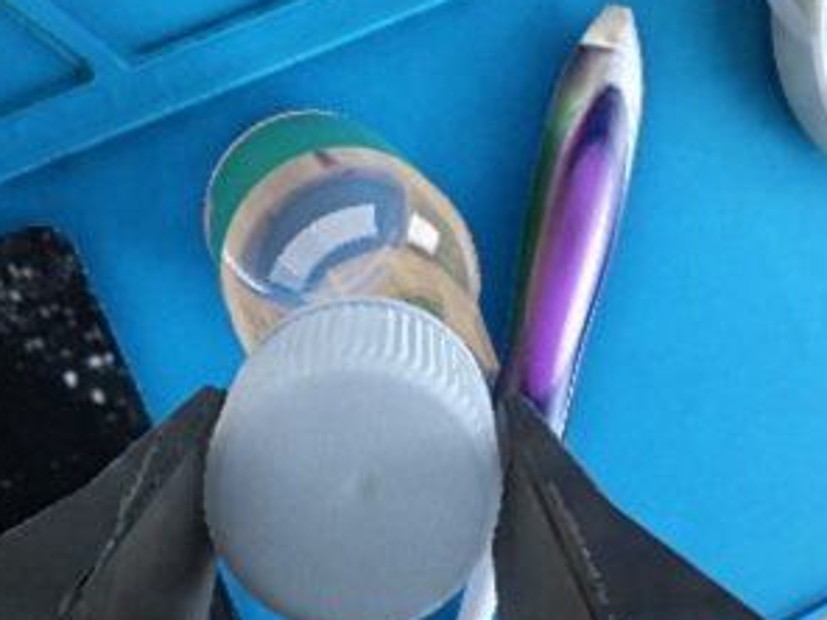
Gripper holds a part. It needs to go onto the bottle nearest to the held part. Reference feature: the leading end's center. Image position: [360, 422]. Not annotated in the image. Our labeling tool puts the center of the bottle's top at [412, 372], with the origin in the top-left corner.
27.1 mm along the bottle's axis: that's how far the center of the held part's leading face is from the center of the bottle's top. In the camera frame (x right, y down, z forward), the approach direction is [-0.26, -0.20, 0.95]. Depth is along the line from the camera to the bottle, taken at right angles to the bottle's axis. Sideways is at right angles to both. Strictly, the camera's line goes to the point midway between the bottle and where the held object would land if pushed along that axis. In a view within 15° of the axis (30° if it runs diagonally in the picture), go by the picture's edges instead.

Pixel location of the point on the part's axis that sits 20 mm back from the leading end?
[352, 486]
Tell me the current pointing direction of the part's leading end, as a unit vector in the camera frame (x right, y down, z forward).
[-0.02, -0.11, 0.99]
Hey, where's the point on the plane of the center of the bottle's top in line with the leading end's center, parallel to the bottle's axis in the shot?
[321, 343]
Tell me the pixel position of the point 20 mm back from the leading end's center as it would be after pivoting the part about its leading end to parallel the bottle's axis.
[398, 500]
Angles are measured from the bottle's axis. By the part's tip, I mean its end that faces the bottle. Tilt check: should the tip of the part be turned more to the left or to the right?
left
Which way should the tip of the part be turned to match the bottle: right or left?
Left
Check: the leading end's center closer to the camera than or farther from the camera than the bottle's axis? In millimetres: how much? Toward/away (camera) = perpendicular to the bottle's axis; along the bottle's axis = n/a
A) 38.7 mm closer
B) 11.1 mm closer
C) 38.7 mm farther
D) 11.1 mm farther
B
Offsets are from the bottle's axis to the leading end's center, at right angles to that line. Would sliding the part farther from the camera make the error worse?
No
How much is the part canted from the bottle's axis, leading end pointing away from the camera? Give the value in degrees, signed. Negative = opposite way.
11
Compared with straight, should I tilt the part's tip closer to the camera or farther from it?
Closer to the camera.
